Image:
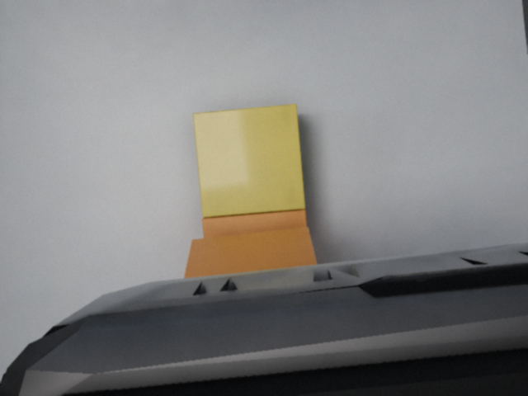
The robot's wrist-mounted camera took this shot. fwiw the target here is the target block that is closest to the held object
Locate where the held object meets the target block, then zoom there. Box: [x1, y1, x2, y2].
[170, 140, 390, 360]
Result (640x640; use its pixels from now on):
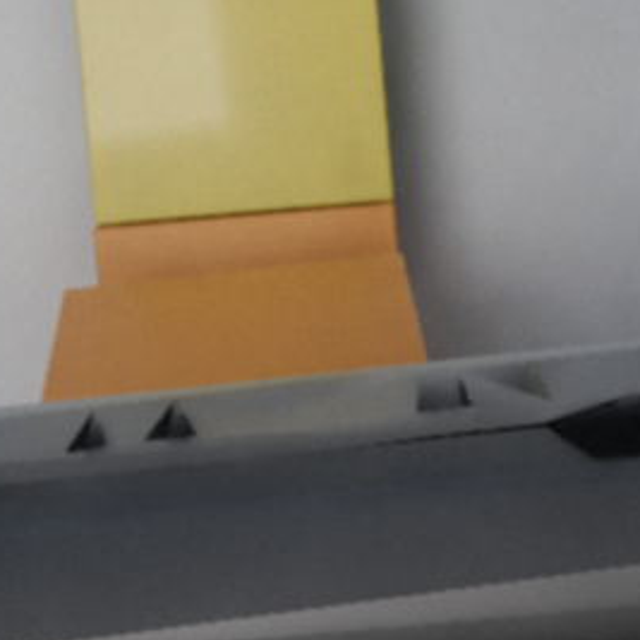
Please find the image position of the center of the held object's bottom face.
[251, 422]
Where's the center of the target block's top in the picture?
[256, 366]
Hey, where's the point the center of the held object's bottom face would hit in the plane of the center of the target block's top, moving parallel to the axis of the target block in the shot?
[259, 389]
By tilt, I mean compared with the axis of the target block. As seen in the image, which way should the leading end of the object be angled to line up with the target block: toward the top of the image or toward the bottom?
bottom
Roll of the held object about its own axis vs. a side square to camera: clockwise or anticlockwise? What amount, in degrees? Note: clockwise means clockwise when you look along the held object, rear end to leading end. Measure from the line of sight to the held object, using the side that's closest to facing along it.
Anticlockwise, 5°
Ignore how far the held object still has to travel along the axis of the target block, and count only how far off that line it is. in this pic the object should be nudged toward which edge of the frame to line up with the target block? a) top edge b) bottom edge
a
